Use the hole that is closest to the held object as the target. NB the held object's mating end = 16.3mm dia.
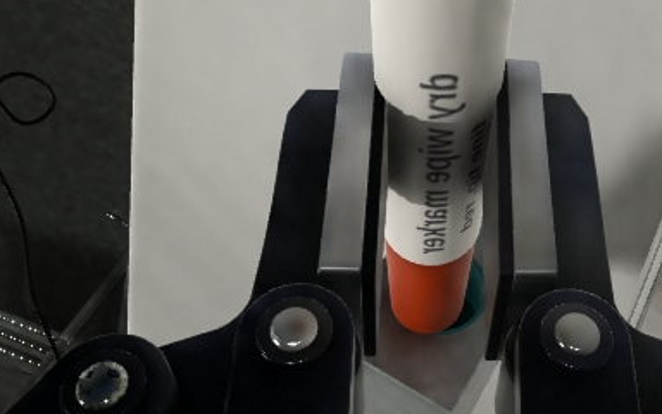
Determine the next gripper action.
Shift the held object 0.003 m right and 0.003 m away from the camera. Then push it straight in.

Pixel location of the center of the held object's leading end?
(427, 299)

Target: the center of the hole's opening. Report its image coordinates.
(440, 288)

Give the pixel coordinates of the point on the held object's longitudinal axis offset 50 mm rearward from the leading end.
(433, 178)

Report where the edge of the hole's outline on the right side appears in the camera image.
(483, 291)

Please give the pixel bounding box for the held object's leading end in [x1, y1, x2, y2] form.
[390, 266, 463, 334]

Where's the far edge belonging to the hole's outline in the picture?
(443, 249)

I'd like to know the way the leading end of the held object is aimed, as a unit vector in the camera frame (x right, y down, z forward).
[-0.06, 0.61, 0.79]

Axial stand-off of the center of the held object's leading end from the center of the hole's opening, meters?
0.002 m

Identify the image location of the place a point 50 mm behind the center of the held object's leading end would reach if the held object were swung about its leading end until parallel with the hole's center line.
(433, 179)

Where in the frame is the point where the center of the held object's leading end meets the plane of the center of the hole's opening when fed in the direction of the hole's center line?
(426, 302)
